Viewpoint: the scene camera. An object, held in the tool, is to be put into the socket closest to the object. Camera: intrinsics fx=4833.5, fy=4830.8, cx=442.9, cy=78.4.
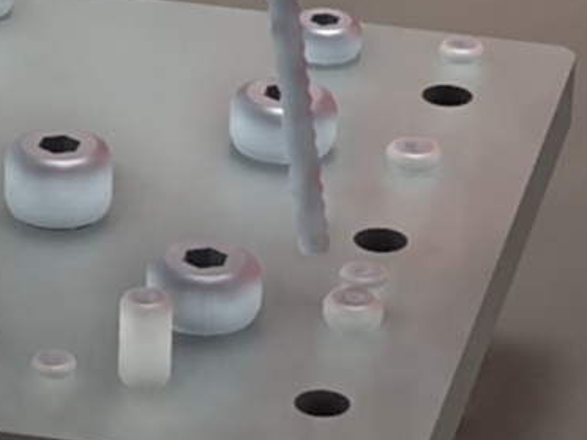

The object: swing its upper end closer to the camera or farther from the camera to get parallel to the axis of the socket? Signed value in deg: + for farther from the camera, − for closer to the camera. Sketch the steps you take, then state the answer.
If it were straight, the object would be seen about 63° from end-on
It's seen about 80° from end-on
Its upper end leans 80 - 63 = 17° farther from the camera, so its lower end points closer to the camera
=> -17

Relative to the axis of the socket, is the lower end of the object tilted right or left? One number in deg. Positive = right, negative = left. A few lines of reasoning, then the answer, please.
Lower end at (315, 251)
20 mm back along its center line: (291, 63)
If it were straight, that would be at (322, 77)
The difference has a component of 32.7 px left
At about 9.68 px/mm, that's 32.7 / 9.68 = 3.4 mm
Its upper end leans asin(3.4 / 20) = 10° that way, so its lower end points right
=> +10

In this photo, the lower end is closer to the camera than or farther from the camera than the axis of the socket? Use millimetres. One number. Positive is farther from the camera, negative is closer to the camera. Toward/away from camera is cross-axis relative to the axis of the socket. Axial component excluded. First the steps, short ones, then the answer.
Lower end at (315, 251), socket at (322, 403)
Gap along the axis ≈ 17.2 mm
Pushed straight in, it lands at (308, 396)
Its miss has a component of 6.2 px farther from the camera
Scale that way ≈ 4.51 px/mm
Offset = 6.2 / 4.51 = 1.4 mm
=> +1.4

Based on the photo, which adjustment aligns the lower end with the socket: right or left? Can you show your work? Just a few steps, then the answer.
Lower end at (315, 251), socket at (322, 403)
Gap along the axis ≈ 17.2 mm
Pushed straight in, it lands at (308, 396)
Its miss has a component of 14.2 px left
Scale that way ≈ 9.45 px/mm
Offset = 14.2 / 9.45 = 1.5 mm
=> Right
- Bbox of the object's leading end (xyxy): [298, 248, 331, 255]
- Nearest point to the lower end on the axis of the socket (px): (329, 258)
